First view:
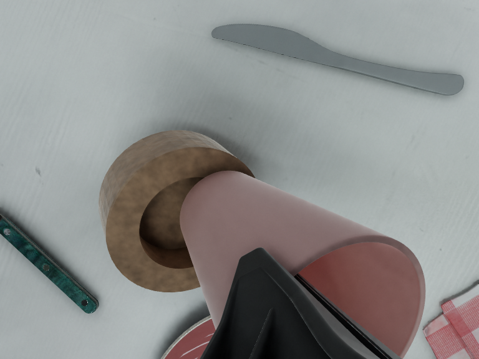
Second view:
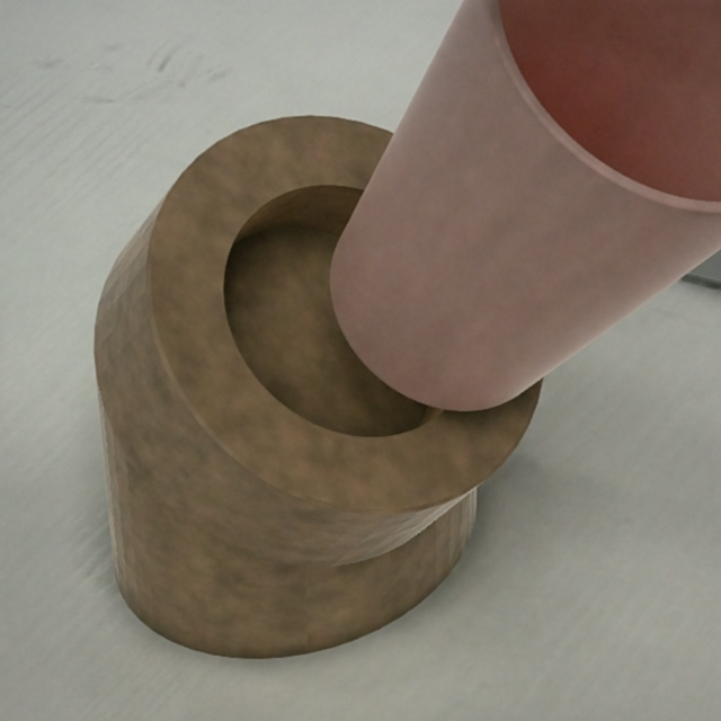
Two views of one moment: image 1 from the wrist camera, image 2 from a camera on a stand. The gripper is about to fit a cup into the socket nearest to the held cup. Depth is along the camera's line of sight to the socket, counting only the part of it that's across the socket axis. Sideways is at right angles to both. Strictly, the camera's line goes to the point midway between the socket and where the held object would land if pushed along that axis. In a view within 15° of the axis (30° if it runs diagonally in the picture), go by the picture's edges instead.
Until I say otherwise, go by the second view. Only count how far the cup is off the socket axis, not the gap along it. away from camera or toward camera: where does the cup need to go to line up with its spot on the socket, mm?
toward camera, 16.9 mm
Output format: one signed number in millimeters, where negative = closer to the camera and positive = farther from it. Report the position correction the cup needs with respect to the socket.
-16.9
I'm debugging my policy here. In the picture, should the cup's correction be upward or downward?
Upward
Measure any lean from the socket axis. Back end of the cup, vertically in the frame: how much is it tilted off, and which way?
3°, up
